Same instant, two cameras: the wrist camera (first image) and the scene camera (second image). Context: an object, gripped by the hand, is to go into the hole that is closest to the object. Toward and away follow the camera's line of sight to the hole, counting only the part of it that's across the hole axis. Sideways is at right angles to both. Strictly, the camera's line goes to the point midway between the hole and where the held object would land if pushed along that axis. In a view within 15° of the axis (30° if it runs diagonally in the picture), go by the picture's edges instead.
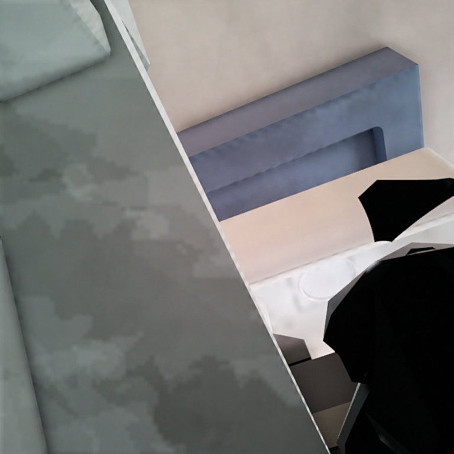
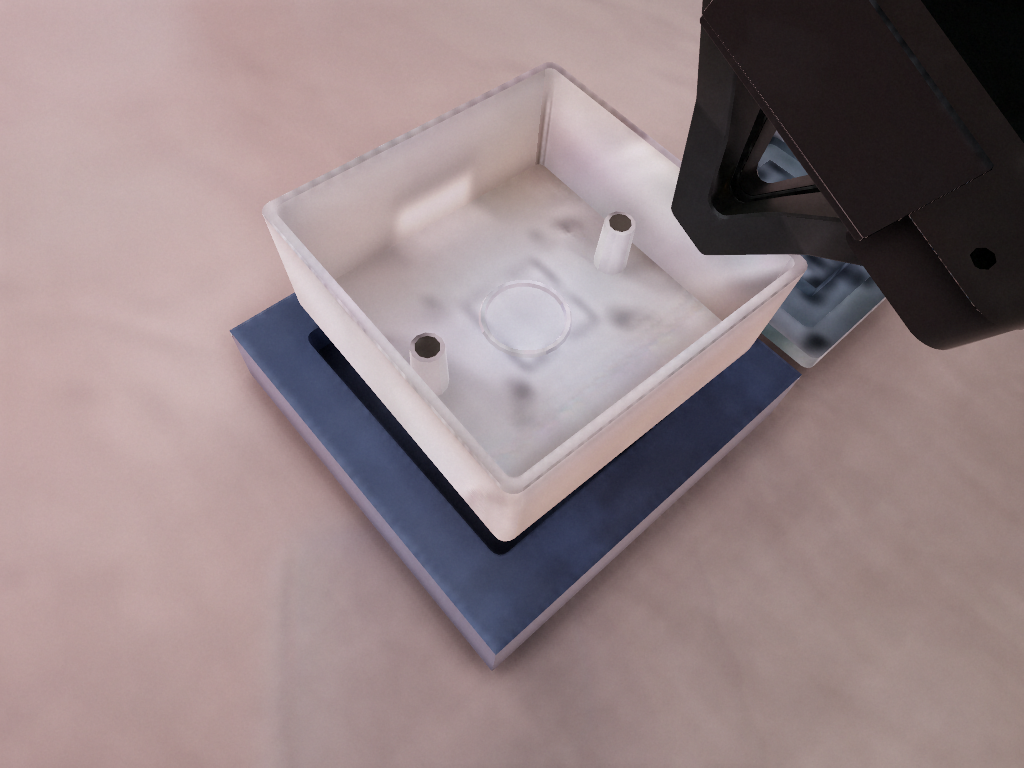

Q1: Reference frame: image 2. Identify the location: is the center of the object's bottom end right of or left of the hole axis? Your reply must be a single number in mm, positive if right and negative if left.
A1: 2.1
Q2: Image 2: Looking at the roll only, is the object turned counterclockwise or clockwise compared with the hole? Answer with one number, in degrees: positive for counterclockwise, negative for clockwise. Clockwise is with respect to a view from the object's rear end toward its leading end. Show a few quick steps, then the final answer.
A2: Across its leading end, its midline runs from (426, 223) to (640, 438)
Matched to the hole, that would run from (423, 225) to (643, 435)
So it's rolled about 2° clockwise
=> -2
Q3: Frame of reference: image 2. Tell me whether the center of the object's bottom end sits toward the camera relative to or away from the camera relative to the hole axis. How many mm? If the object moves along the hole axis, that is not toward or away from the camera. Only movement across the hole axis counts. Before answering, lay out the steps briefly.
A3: Image 2: leading end at (524, 322), hole at (513, 353)
Image 1: leading end at (326, 275), hole at (299, 245)
Let g be the gap along the axis, d the offset away from image 2's camera, and s the offset to the right in image 2
s ≈ 2.1 mm
In image 2 it looks 8.4 mm out along the axis: 0.54 g + 0.84 d - 0.01 s = 8.4
In image 1 it looks 4.9 mm across the axis (right is positive): -0.78 d - 0.62 s = 4.9
Solving: g = 28.0 mm, d = -8.0 mm
=> toward, 8.0 mm
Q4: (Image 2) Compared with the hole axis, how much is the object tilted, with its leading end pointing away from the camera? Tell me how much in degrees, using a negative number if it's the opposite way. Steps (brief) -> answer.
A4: If it were straight, the object would be seen about 35° from end-on
It's seen about 35° from end-on
Its rear end leans 35 - 35 = 0°
=> 0
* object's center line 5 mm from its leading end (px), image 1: (330, 284)
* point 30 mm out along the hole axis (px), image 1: (320, 294)
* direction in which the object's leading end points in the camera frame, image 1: [-0.15, -0.59, 0.79]
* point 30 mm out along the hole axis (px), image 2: (520, 291)
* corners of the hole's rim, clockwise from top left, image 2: (303, 336), (524, 200), (720, 371), (498, 559)
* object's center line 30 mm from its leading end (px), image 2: (534, 244)
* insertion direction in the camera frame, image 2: [-0.06, 0.50, 0.86]
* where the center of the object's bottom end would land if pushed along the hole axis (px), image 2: (517, 377)
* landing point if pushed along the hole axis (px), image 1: (305, 231)
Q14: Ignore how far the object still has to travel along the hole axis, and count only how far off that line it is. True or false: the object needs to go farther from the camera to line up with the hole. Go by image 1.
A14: True
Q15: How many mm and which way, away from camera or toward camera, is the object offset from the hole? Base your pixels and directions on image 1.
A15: 6.6 mm toward the camera.
